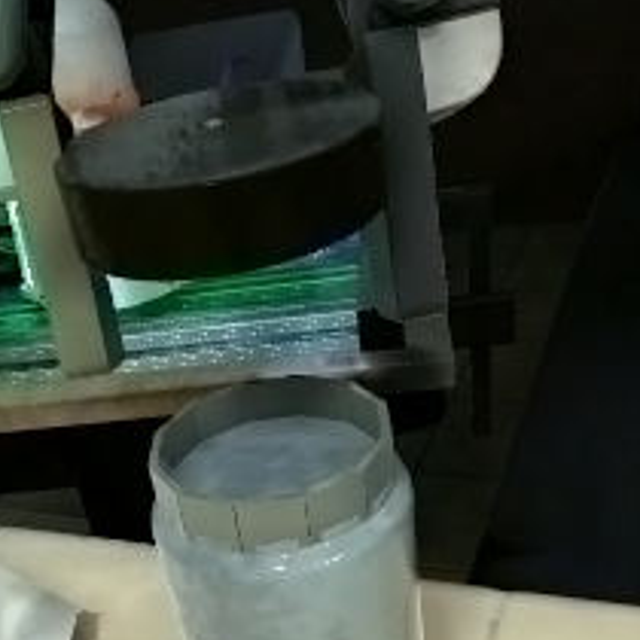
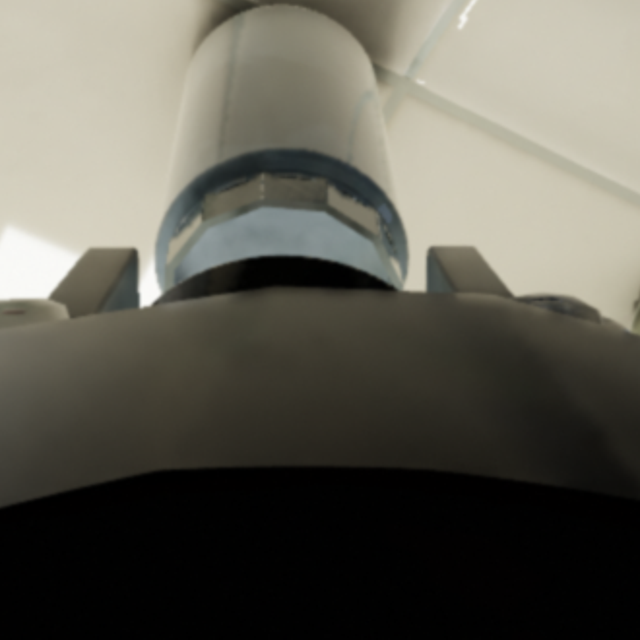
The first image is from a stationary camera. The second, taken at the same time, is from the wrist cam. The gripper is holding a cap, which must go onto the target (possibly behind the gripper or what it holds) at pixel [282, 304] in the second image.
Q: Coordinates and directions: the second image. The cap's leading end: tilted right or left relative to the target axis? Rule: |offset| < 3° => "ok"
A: ok

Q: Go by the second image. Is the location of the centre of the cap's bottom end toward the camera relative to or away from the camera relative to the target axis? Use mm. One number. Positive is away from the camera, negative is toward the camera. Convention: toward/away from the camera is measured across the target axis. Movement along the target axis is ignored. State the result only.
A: -7.1

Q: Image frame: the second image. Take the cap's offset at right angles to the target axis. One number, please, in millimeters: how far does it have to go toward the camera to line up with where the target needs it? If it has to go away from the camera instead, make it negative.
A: -7.1 mm
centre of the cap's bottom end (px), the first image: (230, 216)
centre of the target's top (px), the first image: (269, 433)
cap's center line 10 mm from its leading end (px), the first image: (217, 142)
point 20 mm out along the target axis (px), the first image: (248, 312)
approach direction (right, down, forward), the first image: [0.16, 0.78, 0.61]
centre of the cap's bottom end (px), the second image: (283, 396)
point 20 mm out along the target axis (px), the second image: (283, 384)
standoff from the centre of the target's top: 31.4 mm
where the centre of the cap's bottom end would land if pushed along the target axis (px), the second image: (282, 266)
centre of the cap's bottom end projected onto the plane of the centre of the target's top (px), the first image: (264, 412)
